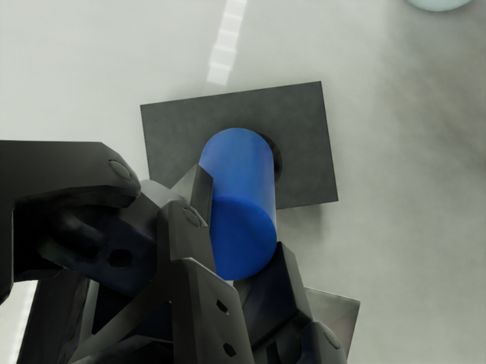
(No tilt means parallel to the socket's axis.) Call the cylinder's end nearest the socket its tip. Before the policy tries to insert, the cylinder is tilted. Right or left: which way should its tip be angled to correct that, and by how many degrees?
Left, 3 degrees
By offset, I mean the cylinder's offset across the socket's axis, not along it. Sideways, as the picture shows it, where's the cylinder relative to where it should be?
Too far left
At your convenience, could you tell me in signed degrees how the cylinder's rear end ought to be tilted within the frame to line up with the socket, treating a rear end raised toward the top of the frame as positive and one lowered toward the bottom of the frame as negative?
+27°
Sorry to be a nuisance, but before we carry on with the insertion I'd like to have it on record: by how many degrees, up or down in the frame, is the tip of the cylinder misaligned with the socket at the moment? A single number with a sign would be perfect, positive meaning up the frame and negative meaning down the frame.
+27°
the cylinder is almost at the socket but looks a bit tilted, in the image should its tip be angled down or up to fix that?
its tip should be angled down.
